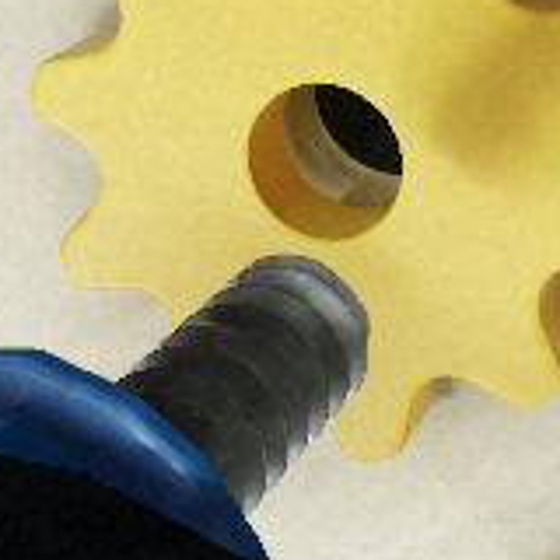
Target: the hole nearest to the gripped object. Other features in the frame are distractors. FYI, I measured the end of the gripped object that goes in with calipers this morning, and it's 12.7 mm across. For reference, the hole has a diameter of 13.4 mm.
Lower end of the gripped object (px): (303, 315)
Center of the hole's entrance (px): (323, 161)
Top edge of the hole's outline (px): (325, 82)
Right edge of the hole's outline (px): (402, 171)
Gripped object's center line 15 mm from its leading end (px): (226, 391)
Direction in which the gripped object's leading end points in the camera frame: [0.43, -0.29, 0.86]
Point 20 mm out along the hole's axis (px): (242, 235)
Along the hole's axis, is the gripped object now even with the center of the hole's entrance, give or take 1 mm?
No
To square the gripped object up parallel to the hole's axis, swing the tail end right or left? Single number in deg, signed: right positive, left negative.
3
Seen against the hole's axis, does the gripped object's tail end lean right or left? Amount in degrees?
Left, 3 degrees
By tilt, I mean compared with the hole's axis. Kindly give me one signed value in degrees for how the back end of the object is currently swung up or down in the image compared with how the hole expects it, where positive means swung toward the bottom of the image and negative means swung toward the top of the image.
+2°
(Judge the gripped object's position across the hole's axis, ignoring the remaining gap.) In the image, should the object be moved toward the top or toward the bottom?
Top
